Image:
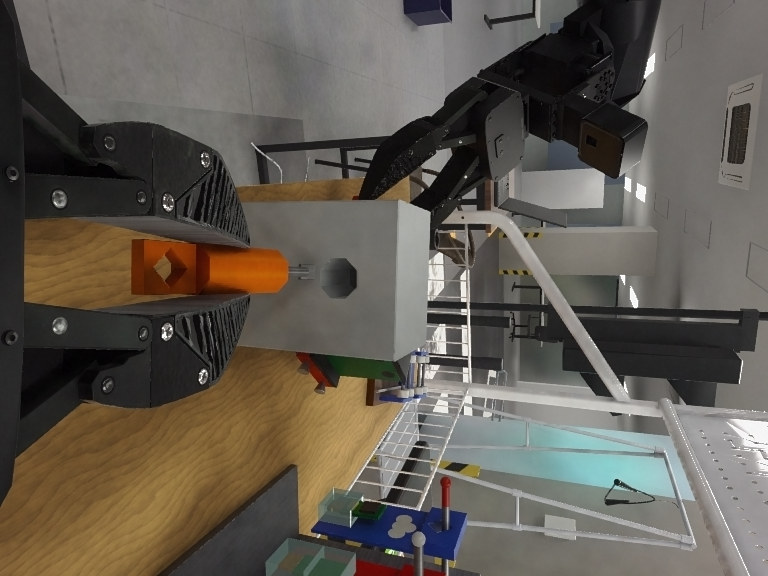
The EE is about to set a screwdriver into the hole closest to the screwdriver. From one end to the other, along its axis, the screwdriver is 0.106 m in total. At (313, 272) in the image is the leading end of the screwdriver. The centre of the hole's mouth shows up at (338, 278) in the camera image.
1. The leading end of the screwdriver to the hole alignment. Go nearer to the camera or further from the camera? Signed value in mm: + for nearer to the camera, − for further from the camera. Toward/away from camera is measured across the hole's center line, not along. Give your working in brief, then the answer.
Leading end at (313, 272), hole at (338, 278)
Gap along the axis ≈ 5.2 mm
Pushed straight in, it lands at (318, 272)
Its miss has a component of 19.5 px further from the camera
Scale that way ≈ 1.72 px/mm
Offset = 19.5 / 1.72 = 11.3 mm
=> 11.3
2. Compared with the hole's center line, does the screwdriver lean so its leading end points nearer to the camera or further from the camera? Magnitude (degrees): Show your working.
Leading end at (313, 272)
50 mm back along its center line: (250, 270)
If it were straight, that would be at (257, 273)
The difference has a component of 7.0 px further from the camera
At about 2.0 px/mm, that's 7.0 / 2.0 = 3.5 mm
Its tail end leans asin(3.5 / 50) = 4° that way, so its leading end points nearer to the camera
=> Nearer, 4°
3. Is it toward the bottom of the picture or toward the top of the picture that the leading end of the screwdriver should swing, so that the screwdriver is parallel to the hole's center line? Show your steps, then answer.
Leading end at (313, 272)
50 mm back along its center line: (250, 270)
If it were straight, that would be at (257, 273)
The difference has a component of 3.6 px toward the top of the picture
At about 2.35 px/mm, that's 3.6 / 2.35 = 1.5 mm
Its tail end leans asin(1.5 / 50) = 2° that way, so its leading end points toward the bottom of the picture
=> Up
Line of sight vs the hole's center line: 25°
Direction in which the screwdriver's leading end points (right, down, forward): [0.41, -0.01, 0.91]
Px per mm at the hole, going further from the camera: 1.7
